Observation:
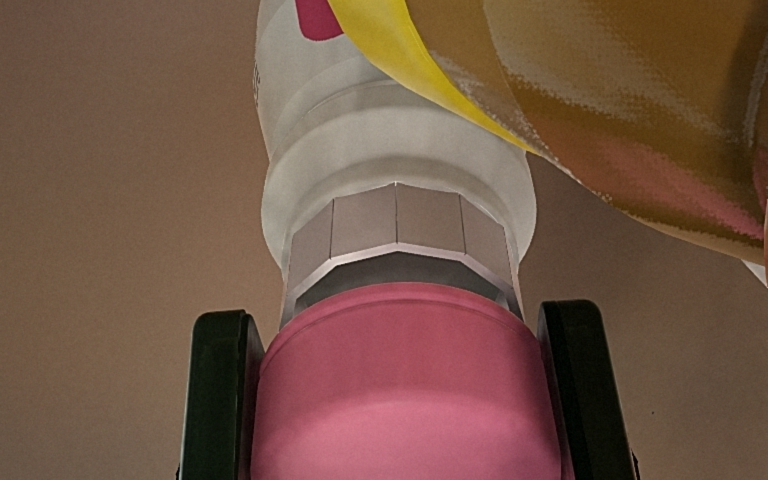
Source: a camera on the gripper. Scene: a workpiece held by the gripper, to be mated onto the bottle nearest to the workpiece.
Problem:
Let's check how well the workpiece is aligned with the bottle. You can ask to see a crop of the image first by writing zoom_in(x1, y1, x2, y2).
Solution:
zoom_in(260, 30, 710, 480)
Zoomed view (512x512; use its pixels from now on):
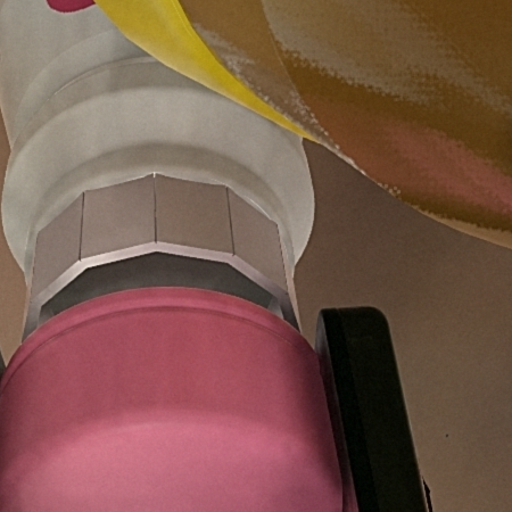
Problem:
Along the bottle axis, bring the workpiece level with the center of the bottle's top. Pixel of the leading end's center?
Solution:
(162, 380)
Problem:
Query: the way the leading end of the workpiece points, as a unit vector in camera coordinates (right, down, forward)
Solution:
[-0.01, -0.64, 0.76]
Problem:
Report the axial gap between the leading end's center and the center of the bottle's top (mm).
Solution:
3.4 mm
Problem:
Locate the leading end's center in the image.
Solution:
(162, 401)
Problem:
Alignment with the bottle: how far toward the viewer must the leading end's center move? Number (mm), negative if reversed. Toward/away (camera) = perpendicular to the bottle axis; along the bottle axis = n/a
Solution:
5.8
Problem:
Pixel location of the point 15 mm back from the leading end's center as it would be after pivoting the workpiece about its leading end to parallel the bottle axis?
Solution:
(165, 507)
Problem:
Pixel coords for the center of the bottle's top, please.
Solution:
(161, 348)
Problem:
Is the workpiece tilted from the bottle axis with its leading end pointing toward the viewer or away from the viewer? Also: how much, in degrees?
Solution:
Away, 1°
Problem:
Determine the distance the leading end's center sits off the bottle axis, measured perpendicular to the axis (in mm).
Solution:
5.8 mm
